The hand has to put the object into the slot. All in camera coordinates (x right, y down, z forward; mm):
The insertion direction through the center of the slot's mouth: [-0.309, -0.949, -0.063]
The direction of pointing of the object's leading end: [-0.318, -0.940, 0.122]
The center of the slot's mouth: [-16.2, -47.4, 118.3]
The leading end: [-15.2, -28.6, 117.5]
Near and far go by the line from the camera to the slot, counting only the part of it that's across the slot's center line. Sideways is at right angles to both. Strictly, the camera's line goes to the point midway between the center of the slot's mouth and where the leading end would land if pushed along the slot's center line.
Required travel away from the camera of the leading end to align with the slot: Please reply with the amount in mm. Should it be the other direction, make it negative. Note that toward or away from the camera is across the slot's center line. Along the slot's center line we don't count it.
2
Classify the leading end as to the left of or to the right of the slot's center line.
left
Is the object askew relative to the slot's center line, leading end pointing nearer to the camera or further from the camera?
further
